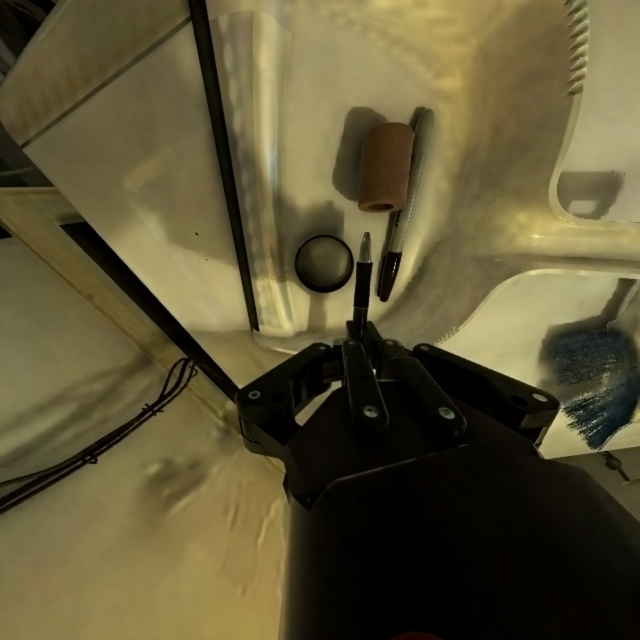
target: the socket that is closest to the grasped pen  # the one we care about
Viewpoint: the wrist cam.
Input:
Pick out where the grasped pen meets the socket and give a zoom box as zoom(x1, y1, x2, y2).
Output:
zoom(290, 150, 430, 290)
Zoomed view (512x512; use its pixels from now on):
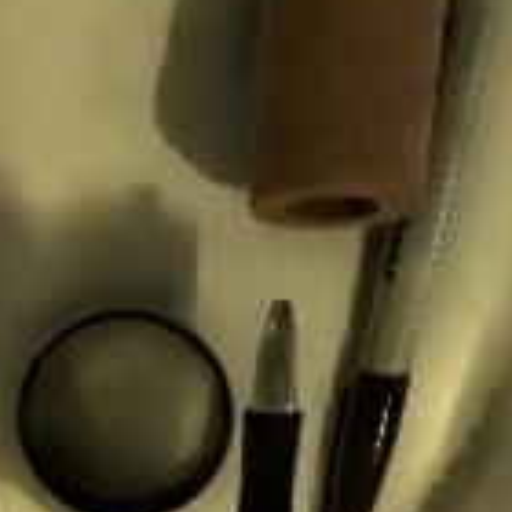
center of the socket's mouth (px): (332, 209)
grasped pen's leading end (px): (281, 299)
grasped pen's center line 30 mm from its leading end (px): (269, 467)
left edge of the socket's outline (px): (285, 210)
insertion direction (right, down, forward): [0.03, -0.97, -0.25]
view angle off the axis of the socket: 76°
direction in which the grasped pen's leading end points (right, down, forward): [0.00, -0.93, -0.37]
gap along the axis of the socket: 17.1 mm
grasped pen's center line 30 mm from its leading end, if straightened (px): (268, 469)
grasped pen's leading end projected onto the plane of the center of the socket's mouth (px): (290, 194)
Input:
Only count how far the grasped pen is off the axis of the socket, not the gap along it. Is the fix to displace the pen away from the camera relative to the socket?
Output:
Yes
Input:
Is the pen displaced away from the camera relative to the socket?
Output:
No
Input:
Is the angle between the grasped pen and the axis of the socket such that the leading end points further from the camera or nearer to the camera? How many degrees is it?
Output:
nearer, 8°
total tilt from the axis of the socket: 8°
